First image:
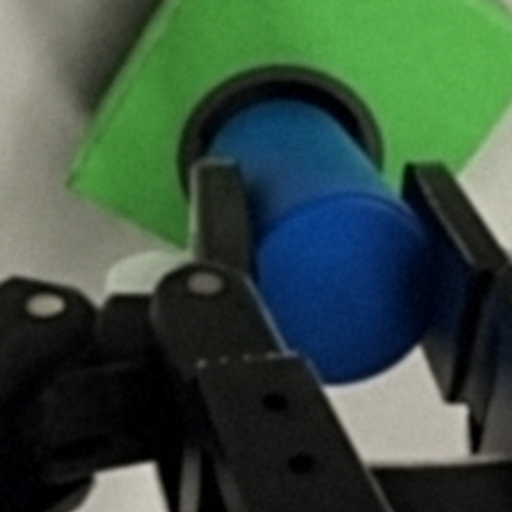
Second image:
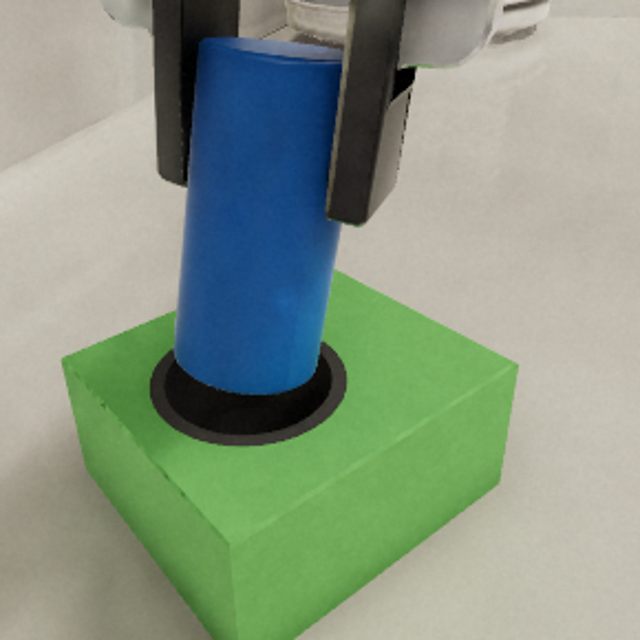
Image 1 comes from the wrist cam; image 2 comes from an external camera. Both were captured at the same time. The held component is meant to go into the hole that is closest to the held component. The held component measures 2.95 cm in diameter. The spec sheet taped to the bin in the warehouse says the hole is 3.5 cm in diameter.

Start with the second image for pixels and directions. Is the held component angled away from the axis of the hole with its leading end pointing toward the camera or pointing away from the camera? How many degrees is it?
5.7 degrees toward
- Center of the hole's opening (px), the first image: (280, 162)
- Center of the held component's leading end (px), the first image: (279, 173)
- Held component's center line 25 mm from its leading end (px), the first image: (301, 214)
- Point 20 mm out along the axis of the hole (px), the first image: (283, 209)
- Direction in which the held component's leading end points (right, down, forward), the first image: [0.00, -0.19, 0.98]
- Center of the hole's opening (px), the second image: (247, 377)
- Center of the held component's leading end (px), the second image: (244, 356)
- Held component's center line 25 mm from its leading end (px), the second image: (259, 243)
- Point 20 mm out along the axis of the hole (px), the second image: (241, 295)
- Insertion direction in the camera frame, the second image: [0.07, 0.87, 0.49]
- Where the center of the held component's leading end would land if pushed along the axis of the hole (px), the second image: (246, 376)
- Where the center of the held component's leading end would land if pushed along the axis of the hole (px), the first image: (279, 162)
